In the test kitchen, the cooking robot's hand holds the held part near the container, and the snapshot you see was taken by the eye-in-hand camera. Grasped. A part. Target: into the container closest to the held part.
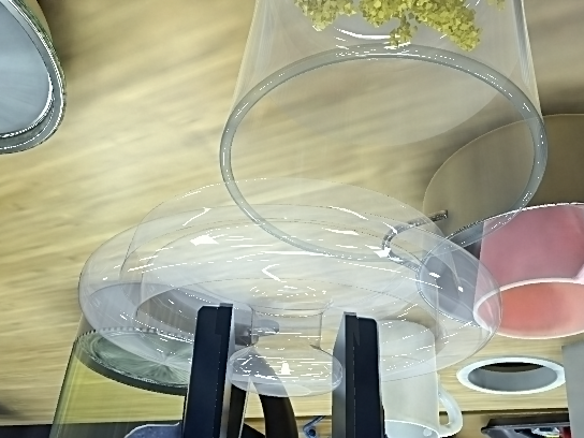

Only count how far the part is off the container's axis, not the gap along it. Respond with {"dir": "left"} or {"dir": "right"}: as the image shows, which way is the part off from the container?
{"dir": "left"}

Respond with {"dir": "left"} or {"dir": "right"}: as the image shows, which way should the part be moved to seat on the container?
{"dir": "right"}

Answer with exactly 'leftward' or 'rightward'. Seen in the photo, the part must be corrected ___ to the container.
rightward

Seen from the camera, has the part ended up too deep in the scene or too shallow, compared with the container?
Too shallow

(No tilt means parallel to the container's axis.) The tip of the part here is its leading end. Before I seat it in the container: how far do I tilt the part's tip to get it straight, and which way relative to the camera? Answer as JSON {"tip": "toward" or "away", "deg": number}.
{"tip": "away", "deg": 6}

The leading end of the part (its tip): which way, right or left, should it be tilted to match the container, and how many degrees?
Right, 3°

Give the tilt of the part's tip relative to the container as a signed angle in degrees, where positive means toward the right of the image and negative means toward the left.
-3°
